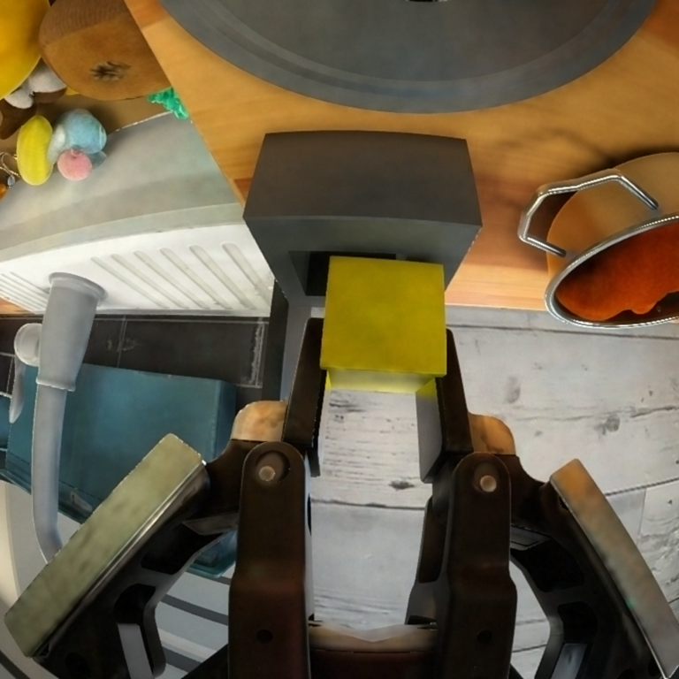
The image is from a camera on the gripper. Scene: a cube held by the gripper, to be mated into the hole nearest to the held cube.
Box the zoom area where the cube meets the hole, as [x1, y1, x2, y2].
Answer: [190, 100, 560, 470]
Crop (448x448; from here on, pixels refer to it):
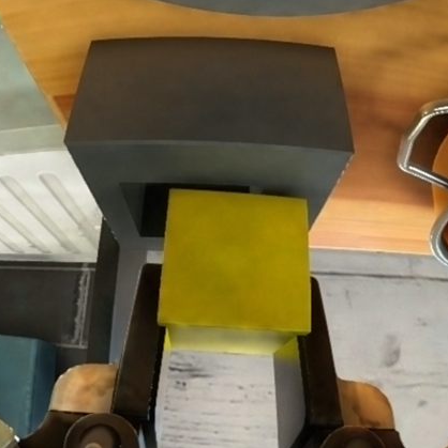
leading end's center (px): (232, 223)
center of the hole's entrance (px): (192, 215)
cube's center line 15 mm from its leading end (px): (230, 283)
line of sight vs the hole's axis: 64.9°
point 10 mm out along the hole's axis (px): (190, 252)
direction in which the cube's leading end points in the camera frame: [0.07, -0.95, 0.29]
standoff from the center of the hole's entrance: 3 mm
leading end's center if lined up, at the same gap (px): (191, 227)
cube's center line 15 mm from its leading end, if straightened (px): (230, 284)
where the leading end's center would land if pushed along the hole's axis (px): (232, 211)
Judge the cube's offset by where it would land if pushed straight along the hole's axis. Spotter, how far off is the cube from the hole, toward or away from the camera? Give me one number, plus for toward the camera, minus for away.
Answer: +3 mm
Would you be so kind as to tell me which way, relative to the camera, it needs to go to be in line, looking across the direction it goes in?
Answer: Away from the camera
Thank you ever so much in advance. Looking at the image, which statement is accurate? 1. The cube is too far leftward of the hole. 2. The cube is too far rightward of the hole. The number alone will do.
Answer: 2
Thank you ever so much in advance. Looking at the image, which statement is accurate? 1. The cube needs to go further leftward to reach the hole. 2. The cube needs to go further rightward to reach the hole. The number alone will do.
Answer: 1
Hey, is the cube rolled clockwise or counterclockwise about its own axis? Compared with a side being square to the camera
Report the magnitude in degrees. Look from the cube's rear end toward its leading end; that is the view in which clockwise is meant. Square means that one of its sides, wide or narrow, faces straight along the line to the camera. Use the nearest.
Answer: 5.2° clockwise
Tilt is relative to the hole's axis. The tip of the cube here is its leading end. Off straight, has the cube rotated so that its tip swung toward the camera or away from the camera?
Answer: Away from the camera
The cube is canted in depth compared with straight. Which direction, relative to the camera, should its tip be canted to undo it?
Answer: Toward the camera
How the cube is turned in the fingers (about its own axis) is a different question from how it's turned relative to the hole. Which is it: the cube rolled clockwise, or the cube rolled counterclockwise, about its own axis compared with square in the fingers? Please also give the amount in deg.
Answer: 0.1° clockwise
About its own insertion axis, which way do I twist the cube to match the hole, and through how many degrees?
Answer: Counterclockwise, through 2.6 degrees.
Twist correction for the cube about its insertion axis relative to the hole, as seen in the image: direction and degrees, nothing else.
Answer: counterclockwise 2.6°
